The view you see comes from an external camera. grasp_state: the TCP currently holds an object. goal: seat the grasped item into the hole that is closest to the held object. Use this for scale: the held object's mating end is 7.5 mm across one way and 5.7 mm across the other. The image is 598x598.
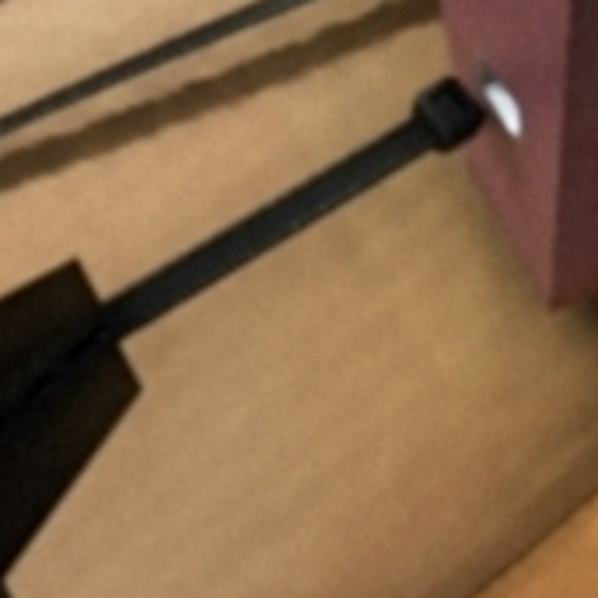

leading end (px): [470, 101]
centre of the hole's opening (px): [498, 96]
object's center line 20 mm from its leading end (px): [327, 184]
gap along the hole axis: 1.5 mm
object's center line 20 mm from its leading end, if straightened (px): [319, 169]
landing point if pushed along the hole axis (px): [481, 96]
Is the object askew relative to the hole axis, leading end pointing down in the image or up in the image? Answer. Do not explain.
up
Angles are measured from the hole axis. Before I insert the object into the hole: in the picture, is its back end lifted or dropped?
Dropped
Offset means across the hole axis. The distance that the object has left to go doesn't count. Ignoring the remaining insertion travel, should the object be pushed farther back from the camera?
No.
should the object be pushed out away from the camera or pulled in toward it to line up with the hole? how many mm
pulled in toward the camera, 7.6 mm
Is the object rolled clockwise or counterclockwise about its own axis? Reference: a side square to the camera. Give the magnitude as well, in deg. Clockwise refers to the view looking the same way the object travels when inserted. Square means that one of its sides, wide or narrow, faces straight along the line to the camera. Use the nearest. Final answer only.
16° counterclockwise
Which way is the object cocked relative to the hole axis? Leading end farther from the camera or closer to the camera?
farther
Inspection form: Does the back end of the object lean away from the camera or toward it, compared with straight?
The back end leans 8° toward the camera.
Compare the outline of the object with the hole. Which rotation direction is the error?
Clockwise
